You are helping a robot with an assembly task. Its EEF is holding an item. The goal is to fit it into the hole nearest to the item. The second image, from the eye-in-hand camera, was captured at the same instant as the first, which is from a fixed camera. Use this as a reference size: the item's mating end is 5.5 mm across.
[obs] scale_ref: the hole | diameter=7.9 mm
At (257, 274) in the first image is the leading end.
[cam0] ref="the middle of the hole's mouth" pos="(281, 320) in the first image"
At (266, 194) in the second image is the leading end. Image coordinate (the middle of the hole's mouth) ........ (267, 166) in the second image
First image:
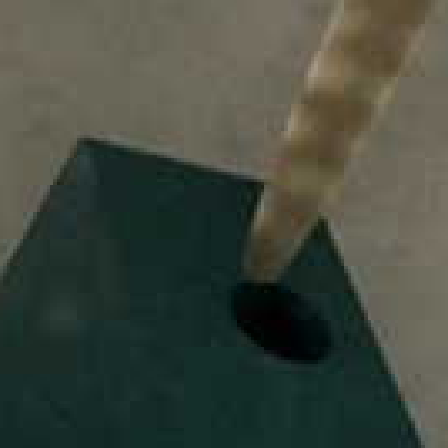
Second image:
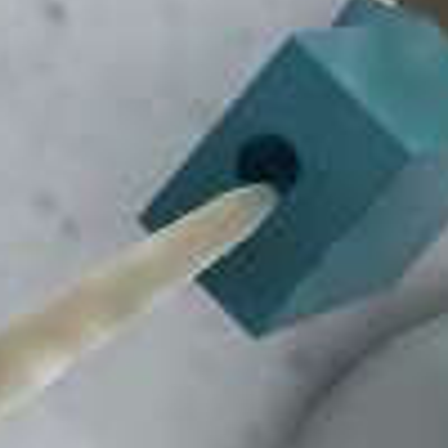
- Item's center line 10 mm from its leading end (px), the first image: (311, 161)
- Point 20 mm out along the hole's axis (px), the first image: (428, 86)
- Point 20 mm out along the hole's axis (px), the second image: (195, 183)
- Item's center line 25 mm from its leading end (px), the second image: (213, 229)
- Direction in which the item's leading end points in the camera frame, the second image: [0.27, -0.14, 0.95]
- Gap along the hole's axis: 2.1 mm
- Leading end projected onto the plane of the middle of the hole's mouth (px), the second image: (273, 192)
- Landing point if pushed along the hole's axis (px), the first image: (243, 297)
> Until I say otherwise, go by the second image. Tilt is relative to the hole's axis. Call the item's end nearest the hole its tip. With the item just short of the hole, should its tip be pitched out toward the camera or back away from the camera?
Out toward the camera
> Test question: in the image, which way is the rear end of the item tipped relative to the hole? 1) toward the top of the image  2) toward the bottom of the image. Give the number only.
2
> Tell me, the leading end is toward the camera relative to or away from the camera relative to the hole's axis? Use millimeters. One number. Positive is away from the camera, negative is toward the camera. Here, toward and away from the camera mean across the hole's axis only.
-0.1
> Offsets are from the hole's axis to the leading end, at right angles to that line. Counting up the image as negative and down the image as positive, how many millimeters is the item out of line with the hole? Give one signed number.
+3.0 mm
